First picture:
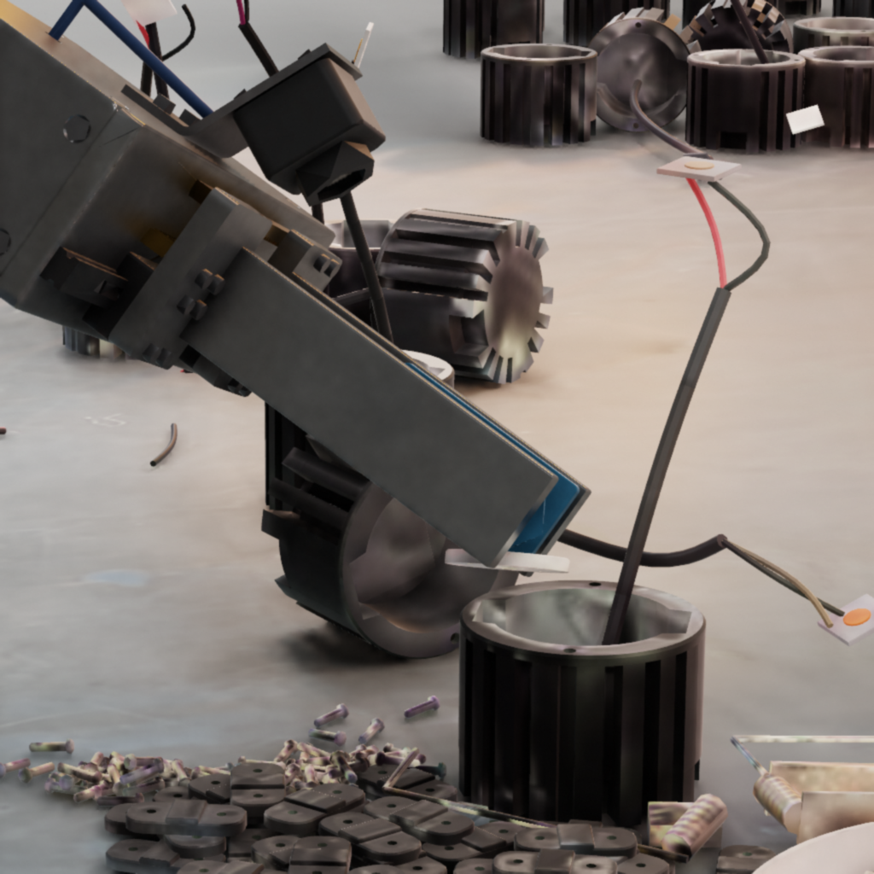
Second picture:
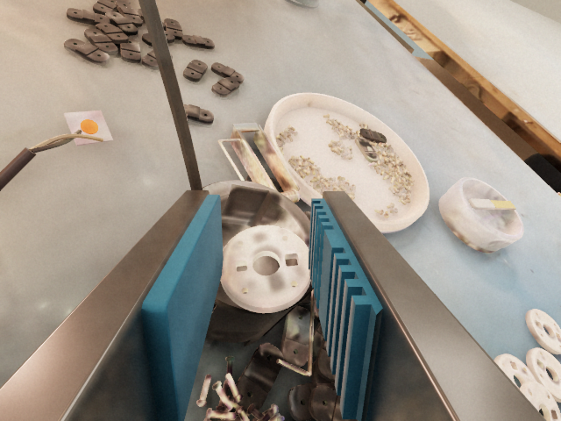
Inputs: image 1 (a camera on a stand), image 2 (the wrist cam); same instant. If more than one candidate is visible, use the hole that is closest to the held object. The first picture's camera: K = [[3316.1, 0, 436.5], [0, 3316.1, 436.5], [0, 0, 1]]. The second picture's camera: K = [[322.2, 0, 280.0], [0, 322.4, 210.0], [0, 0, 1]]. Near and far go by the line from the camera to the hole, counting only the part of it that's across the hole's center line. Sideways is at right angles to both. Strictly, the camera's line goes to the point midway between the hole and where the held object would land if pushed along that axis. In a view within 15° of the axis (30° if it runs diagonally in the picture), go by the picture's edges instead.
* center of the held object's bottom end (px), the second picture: (266, 267)
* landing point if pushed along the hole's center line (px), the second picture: (255, 282)
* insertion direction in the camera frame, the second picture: [-0.37, 0.59, 0.72]
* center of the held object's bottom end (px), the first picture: (506, 567)

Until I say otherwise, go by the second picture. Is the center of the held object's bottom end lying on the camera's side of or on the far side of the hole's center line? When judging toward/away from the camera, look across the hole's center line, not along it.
camera's side

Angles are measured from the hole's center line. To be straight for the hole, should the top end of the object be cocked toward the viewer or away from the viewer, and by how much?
Away from the viewer, 10°

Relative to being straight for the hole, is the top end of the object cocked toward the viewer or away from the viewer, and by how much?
Toward the viewer, 10°
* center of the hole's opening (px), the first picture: (582, 616)
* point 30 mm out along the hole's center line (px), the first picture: (585, 476)
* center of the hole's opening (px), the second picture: (253, 237)
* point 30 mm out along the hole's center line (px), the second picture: (289, 177)
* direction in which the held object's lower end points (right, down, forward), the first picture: [-0.08, 0.99, -0.08]

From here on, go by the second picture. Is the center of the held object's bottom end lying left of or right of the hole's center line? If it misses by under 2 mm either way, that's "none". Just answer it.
right

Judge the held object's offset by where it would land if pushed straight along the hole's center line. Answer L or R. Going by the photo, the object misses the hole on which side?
R
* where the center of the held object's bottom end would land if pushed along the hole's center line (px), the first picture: (506, 611)

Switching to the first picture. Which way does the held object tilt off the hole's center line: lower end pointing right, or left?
left

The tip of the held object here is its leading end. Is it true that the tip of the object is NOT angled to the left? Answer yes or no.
no
